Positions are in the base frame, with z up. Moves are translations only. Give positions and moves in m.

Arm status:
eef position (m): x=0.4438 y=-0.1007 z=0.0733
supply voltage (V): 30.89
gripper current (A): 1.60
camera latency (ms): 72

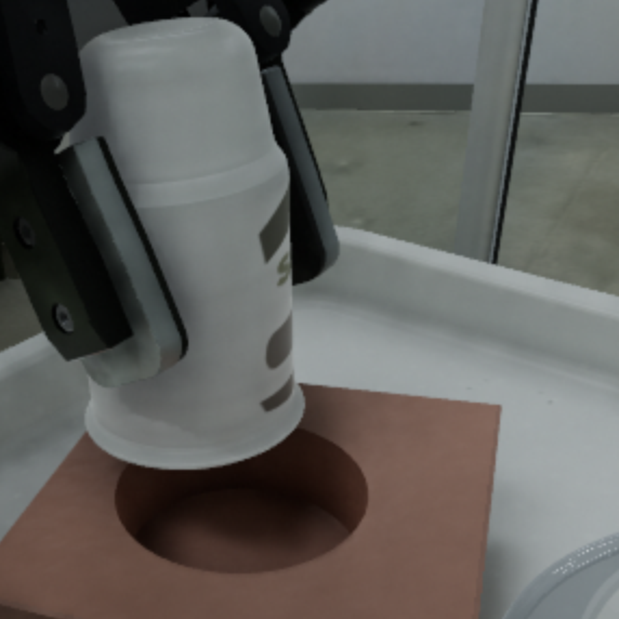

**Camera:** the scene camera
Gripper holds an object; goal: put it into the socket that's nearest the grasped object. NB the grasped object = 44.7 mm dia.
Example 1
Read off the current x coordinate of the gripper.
0.4438
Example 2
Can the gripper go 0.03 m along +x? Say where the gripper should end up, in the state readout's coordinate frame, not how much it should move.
x=0.4738 y=-0.1007 z=0.0733
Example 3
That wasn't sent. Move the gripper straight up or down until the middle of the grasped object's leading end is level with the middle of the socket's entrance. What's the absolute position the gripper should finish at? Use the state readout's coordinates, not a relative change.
x=0.4438 y=-0.1007 z=0.0648
